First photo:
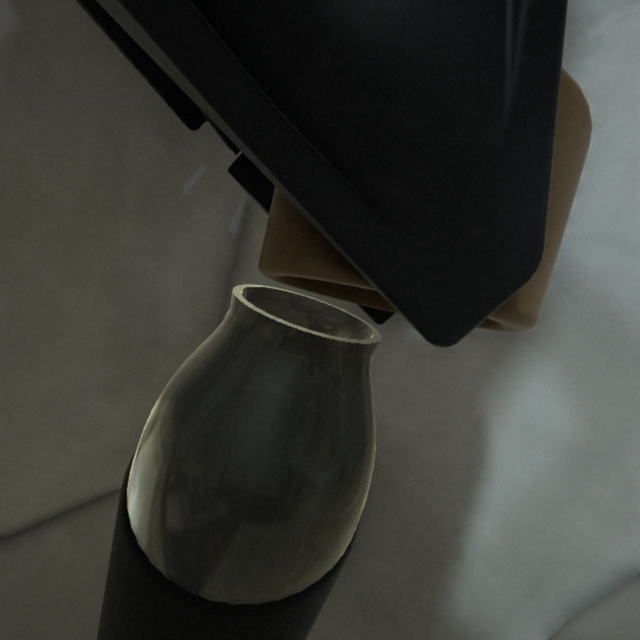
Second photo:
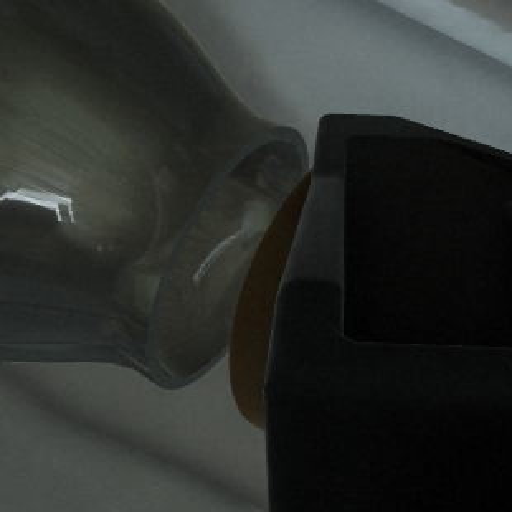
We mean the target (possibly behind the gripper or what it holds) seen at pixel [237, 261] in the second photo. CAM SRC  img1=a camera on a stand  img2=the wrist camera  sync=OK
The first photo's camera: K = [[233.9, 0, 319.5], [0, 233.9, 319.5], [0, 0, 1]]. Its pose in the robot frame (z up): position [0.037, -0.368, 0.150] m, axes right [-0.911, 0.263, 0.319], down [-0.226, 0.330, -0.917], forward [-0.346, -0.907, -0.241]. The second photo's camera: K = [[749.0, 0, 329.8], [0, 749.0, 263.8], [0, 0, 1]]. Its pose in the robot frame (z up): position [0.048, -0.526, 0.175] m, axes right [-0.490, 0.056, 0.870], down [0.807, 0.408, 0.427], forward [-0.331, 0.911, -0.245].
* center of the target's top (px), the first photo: [310, 309]
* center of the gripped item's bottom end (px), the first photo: [377, 303]
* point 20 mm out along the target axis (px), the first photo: [334, 236]
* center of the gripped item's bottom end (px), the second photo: [326, 284]
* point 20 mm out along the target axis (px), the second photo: [359, 323]
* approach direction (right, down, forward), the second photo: [-0.87, -0.43, 0.25]
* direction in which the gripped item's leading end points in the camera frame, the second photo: [-0.82, -0.36, 0.44]
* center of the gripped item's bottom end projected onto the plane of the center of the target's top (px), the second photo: [281, 261]
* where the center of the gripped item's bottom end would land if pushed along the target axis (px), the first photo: [362, 340]
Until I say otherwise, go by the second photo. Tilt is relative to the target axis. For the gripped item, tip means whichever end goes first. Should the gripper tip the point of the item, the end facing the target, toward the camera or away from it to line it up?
Toward the camera
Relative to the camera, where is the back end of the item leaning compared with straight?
Toward the camera
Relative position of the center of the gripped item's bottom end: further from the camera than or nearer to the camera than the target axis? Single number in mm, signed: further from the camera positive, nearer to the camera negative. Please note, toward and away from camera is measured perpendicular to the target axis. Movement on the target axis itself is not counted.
18.6
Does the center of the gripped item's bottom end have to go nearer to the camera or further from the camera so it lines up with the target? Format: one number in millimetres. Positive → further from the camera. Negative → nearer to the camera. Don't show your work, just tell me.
-18.6
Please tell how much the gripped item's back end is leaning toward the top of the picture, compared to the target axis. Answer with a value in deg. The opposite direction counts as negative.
2
